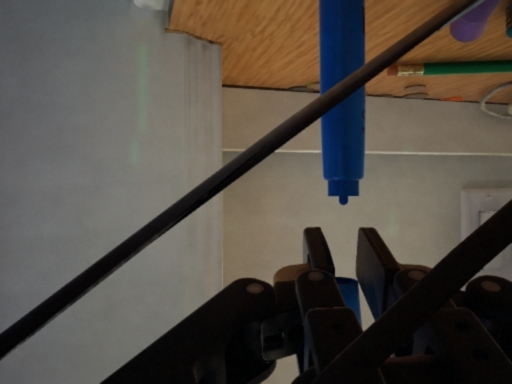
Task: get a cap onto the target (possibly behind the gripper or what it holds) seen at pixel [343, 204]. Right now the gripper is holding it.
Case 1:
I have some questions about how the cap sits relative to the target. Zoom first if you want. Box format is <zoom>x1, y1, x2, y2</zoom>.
<zoom>250, 160, 390, 300</zoom>
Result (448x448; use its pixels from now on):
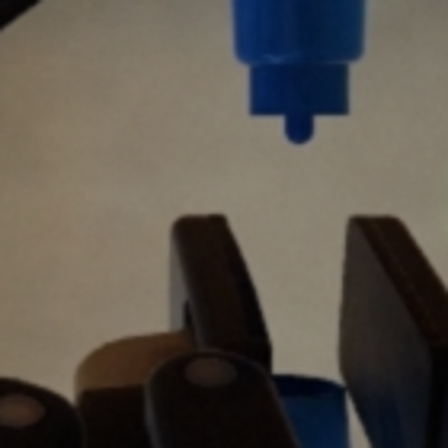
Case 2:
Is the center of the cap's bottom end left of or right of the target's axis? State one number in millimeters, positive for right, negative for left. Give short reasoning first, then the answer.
Leading end at (285, 385), target at (299, 142)
Gap along the axis ≈ 29.6 mm
Pushed straight on, it lands at (283, 143)
Its miss has a component of 15.9 px left
Scale that way ≈ 8.25 px/mm
Offset = 15.9 / 8.25 = 1.9 mm
Answer: -1.9
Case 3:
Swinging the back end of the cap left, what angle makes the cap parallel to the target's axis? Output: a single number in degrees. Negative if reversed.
0
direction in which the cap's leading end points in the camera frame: [-0.01, -1.00, 0.00]
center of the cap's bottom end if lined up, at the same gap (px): (301, 379)
